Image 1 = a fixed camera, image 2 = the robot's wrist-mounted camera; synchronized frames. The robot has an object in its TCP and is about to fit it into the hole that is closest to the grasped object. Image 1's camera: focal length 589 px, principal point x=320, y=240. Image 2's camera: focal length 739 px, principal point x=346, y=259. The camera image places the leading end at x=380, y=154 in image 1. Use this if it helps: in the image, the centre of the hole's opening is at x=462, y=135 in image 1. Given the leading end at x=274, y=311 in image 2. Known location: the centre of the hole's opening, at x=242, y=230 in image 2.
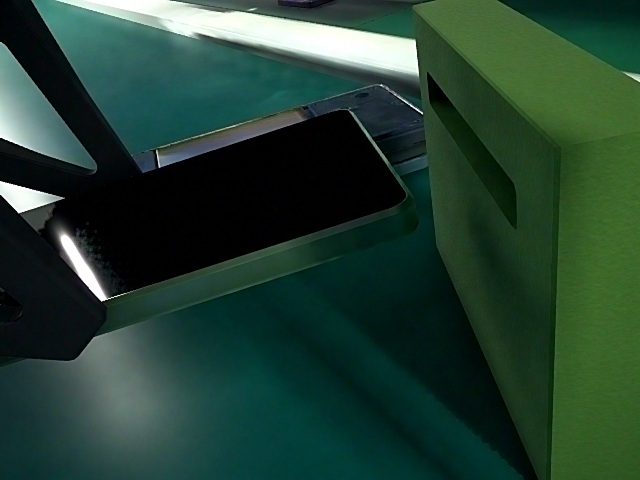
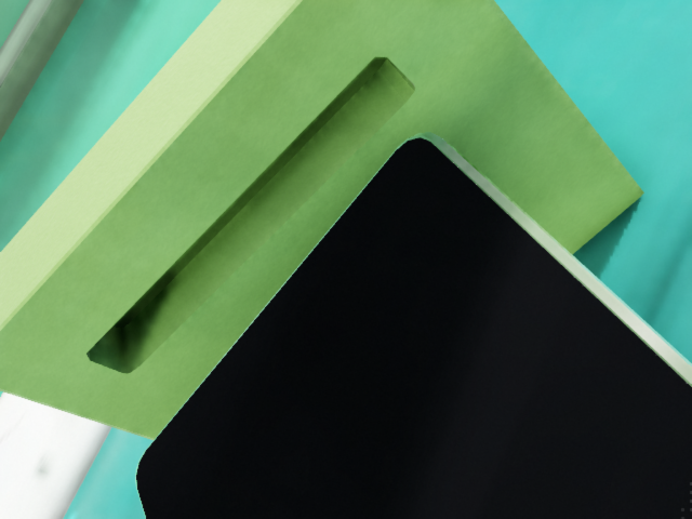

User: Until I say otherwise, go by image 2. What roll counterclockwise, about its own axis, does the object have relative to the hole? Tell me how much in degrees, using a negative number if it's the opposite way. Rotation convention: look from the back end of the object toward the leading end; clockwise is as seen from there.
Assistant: +4
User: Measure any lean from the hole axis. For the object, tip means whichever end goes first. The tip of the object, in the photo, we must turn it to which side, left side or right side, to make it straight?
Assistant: right
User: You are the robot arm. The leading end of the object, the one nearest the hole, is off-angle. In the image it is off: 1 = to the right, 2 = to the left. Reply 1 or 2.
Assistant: 2
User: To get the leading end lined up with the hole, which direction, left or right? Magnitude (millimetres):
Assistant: 0 mm
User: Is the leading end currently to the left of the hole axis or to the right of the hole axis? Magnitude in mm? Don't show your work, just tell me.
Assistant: 0 mm
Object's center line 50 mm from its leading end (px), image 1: x=206, y=211
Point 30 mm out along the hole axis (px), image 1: x=353, y=157
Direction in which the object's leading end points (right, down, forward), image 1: [0.95, -0.31, -0.01]
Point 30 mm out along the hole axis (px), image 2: x=282, y=339
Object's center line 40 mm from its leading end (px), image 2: x=386, y=502
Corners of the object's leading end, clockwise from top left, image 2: x=407, y=126, x=434, y=147, x=165, y=466, x=130, y=460
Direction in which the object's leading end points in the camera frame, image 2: [-0.44, -0.59, 0.68]
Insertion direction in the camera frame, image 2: [-0.32, -0.62, 0.71]
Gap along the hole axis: 23 mm
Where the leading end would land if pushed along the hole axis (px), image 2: x=245, y=232
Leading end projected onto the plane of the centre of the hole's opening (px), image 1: x=462, y=137
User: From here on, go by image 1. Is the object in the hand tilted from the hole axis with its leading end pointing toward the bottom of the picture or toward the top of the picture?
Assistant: Up
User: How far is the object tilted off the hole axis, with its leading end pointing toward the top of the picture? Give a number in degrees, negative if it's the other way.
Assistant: +7
